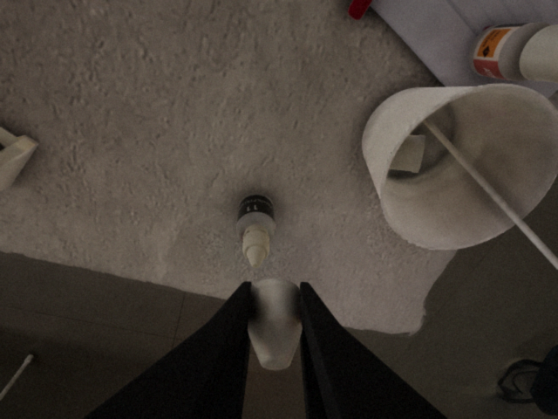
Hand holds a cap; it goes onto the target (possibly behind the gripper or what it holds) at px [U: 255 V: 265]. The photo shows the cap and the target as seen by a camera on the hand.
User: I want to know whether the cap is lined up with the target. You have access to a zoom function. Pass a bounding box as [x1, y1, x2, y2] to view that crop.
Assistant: [160, 180, 390, 410]
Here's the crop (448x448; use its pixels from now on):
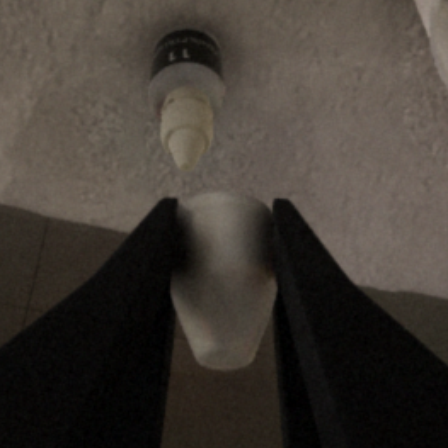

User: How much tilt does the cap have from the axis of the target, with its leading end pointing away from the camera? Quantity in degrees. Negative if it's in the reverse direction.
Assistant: -13

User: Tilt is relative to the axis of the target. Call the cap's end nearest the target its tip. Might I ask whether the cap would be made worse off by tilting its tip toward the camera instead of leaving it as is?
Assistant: Yes

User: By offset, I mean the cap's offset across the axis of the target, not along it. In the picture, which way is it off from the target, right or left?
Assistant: right

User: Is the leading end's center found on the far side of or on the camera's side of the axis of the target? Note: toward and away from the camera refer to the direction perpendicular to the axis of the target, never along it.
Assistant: camera's side

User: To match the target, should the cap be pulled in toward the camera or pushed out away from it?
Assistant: Pushed out

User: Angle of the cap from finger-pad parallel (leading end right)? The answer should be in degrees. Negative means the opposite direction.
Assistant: -2
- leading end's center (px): (222, 219)
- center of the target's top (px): (186, 167)
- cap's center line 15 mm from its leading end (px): (223, 296)
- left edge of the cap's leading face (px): (172, 219)
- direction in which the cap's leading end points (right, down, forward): [-0.03, -0.67, 0.74]
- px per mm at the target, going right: 4.2
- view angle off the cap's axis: 58°
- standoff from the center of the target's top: 26 mm
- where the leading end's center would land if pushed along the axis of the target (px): (220, 136)
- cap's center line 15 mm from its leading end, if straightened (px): (224, 284)
